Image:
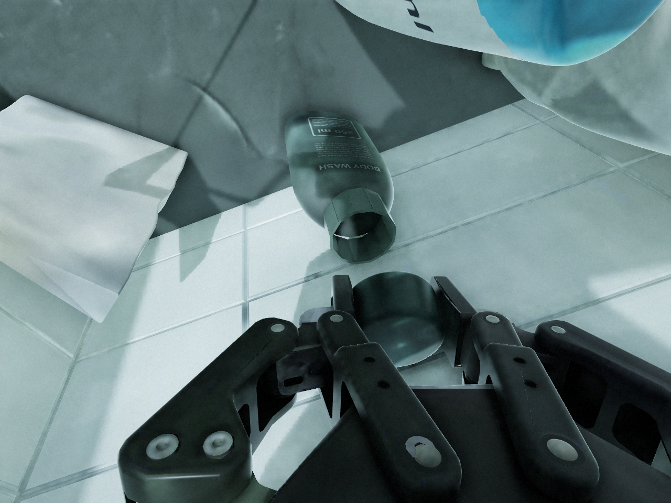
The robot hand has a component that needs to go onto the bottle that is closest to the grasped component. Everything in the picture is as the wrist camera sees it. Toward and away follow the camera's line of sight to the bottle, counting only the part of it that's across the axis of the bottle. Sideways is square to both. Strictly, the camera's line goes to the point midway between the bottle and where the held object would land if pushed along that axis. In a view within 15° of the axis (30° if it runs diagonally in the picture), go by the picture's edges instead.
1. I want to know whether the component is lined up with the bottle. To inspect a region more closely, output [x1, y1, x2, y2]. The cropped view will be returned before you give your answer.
[290, 120, 480, 310]
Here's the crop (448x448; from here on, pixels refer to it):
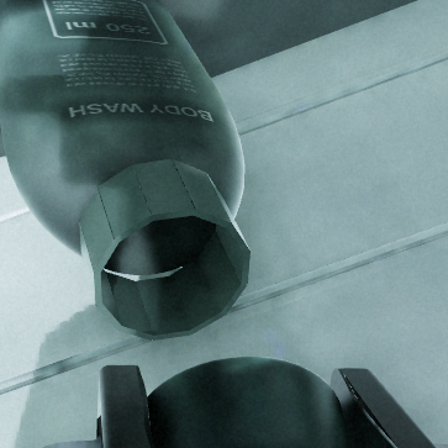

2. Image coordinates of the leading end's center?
(235, 421)

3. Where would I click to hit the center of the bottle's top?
(172, 278)

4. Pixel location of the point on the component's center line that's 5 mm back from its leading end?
(239, 441)

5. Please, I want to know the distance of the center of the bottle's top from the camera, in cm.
18.2 cm

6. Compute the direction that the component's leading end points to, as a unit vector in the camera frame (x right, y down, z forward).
[-0.03, -0.64, 0.77]

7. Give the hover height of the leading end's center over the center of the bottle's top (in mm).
31.7 mm

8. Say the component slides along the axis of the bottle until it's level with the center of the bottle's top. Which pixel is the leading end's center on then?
(191, 313)

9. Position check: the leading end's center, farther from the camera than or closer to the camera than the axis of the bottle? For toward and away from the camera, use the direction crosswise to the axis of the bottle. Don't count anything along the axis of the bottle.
farther

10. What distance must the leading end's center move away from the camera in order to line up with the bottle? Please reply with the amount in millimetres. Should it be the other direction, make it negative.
-10.9

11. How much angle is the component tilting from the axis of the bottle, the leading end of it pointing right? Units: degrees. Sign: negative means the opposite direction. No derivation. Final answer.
8
